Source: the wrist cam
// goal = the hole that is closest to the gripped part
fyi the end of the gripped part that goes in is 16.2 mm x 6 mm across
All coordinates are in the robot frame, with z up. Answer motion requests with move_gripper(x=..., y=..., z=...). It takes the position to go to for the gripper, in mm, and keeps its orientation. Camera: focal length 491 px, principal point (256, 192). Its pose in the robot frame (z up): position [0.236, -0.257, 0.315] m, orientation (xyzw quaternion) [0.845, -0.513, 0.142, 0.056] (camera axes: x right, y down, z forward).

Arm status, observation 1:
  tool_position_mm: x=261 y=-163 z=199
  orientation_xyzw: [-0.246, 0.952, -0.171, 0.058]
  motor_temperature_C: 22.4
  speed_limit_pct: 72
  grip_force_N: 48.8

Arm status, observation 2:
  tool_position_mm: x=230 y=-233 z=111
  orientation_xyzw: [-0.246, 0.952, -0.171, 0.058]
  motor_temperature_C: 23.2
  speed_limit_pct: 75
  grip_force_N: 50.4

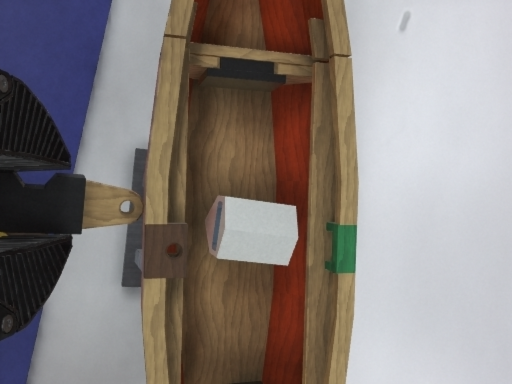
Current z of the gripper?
111 mm
